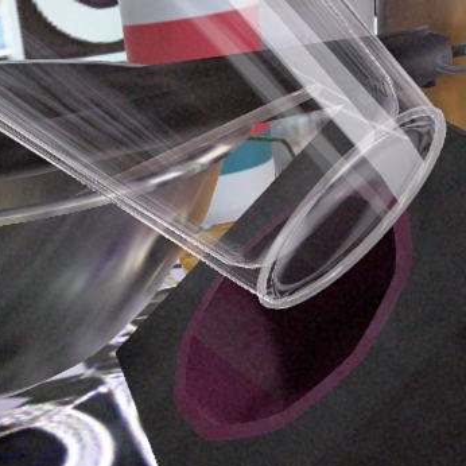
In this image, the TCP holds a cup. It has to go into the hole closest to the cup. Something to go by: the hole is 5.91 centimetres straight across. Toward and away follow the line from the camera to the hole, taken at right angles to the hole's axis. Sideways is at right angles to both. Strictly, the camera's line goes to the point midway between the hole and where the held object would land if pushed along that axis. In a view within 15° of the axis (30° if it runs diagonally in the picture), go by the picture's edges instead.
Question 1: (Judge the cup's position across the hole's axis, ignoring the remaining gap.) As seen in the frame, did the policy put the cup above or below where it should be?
Above
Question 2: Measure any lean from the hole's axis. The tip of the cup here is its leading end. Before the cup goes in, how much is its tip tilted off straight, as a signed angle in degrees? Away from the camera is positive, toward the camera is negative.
-13°
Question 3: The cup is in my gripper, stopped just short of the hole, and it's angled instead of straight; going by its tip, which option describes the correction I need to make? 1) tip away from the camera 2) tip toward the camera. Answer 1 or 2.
1
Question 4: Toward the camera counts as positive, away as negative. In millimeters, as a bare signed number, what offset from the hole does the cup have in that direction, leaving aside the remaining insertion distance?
4.2
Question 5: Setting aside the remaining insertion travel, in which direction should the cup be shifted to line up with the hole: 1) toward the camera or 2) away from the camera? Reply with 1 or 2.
2
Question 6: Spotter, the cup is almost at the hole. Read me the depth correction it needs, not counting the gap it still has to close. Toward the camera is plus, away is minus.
-4.2 mm
